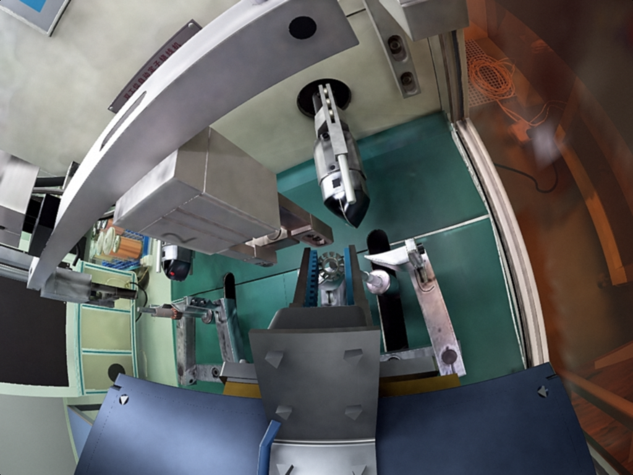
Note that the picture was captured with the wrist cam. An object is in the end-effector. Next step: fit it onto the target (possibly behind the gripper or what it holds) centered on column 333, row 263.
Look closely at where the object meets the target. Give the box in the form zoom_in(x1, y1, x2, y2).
zoom_in(280, 210, 380, 310)
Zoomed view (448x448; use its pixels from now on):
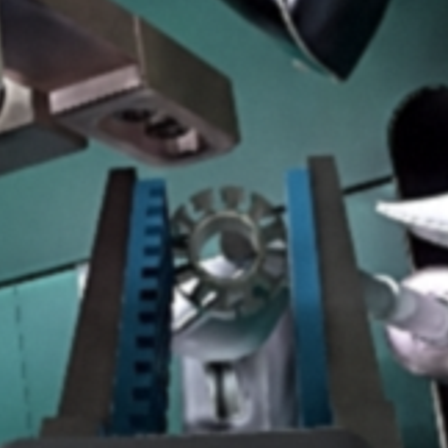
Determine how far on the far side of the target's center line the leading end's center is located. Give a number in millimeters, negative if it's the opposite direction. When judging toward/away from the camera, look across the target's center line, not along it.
-2
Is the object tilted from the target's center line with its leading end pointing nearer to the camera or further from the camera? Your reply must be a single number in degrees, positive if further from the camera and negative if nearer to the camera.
21
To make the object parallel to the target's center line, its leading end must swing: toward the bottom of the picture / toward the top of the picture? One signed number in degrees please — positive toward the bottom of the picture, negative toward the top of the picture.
-7
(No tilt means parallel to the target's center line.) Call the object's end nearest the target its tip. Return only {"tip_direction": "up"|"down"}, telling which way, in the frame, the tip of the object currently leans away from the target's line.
{"tip_direction": "down"}
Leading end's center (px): (228, 259)
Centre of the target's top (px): (237, 239)
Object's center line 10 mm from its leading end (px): (226, 249)
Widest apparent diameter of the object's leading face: 121 px
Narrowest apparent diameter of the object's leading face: 119 px
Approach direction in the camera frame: [0.46, 0.25, 0.85]
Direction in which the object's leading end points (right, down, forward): [0.08, 0.25, 0.96]
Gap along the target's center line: 5 mm
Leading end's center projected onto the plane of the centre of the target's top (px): (242, 264)
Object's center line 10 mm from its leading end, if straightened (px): (199, 248)
